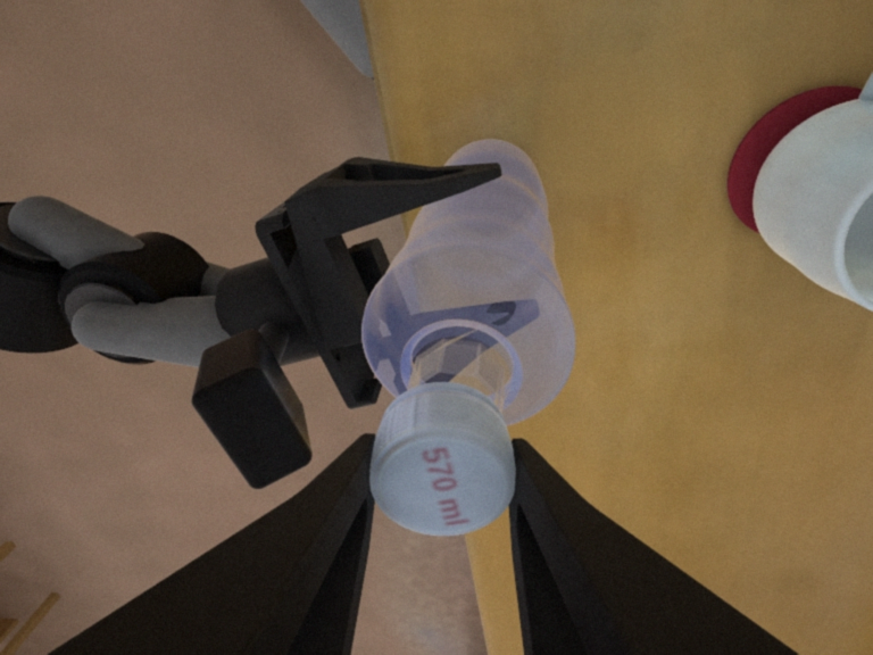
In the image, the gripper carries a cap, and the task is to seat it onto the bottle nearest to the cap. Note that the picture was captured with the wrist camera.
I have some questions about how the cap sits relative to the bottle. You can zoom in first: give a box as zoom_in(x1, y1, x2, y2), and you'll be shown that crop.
zoom_in(370, 330, 580, 540)
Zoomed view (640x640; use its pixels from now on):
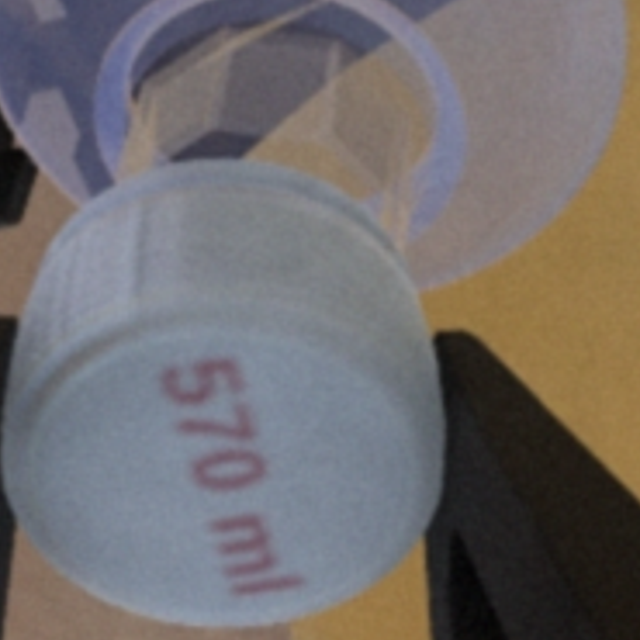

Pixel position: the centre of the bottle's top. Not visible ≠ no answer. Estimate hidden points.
[256, 242]

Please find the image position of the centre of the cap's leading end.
[224, 314]

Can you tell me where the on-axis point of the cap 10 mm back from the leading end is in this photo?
[222, 399]

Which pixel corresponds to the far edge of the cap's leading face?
[201, 456]

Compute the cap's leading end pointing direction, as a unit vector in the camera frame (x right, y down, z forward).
[0.02, -0.46, 0.89]

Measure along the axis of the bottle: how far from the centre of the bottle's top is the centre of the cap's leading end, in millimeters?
9.5 mm

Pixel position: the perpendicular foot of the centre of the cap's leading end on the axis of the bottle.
[245, 316]

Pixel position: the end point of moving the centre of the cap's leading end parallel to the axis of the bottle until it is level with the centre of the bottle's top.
[237, 241]

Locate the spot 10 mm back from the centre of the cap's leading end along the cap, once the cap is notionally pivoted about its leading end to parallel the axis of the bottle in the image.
[208, 403]

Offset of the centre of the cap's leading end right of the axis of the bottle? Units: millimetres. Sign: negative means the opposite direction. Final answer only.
-1.7

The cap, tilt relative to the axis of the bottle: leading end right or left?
left

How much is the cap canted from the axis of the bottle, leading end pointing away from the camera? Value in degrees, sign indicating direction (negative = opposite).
+3.5
